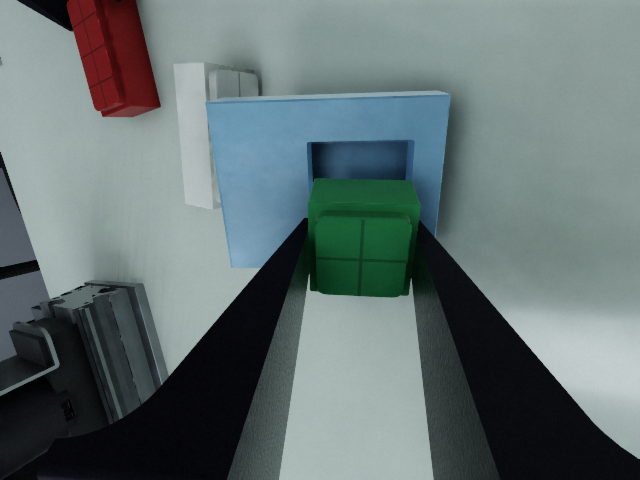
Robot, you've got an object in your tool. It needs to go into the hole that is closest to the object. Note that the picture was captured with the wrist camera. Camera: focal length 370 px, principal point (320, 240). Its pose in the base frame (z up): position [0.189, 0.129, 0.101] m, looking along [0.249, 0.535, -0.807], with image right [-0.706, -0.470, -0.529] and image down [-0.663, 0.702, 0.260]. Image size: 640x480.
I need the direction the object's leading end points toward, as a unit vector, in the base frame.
[0.47, 0.08, -0.88]
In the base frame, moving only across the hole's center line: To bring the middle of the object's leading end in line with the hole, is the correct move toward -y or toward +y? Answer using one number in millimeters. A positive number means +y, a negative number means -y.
-8
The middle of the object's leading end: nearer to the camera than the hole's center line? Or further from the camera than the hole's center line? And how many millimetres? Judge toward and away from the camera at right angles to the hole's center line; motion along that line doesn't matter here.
Further, 10 mm
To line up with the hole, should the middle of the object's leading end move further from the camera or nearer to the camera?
Nearer
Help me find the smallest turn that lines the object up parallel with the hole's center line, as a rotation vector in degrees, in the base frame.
[3, 1, 2]
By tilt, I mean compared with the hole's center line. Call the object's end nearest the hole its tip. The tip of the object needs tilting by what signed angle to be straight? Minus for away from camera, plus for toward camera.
-4°
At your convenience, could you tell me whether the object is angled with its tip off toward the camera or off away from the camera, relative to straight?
Toward
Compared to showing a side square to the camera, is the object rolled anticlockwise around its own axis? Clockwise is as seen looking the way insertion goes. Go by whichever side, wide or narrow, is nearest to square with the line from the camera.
No
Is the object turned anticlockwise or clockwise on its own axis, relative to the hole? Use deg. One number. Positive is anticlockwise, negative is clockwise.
-2
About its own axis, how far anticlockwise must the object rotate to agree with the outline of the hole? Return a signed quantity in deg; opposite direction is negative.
2
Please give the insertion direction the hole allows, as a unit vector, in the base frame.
[0.45, 0.15, -0.88]
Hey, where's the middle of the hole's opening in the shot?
(359, 192)
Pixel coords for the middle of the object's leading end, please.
(360, 223)
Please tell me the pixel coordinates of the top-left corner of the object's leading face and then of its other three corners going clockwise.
(314, 177), (412, 180), (402, 263), (315, 260)
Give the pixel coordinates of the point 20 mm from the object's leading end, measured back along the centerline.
(360, 253)
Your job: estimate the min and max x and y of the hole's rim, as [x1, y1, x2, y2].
[306, 139, 414, 238]
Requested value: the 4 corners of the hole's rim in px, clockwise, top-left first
(306, 142), (414, 139), (407, 238), (311, 238)
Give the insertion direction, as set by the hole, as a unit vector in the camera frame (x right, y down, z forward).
[0.07, -0.42, 0.90]
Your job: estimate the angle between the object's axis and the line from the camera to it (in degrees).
26 deg
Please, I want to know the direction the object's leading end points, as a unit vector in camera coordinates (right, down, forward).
[0.09, -0.48, 0.87]
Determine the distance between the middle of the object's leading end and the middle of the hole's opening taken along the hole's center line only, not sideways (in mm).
4 mm
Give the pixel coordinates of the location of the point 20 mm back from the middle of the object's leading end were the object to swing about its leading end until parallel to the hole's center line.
(362, 249)
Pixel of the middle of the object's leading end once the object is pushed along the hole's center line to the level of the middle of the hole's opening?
(360, 218)
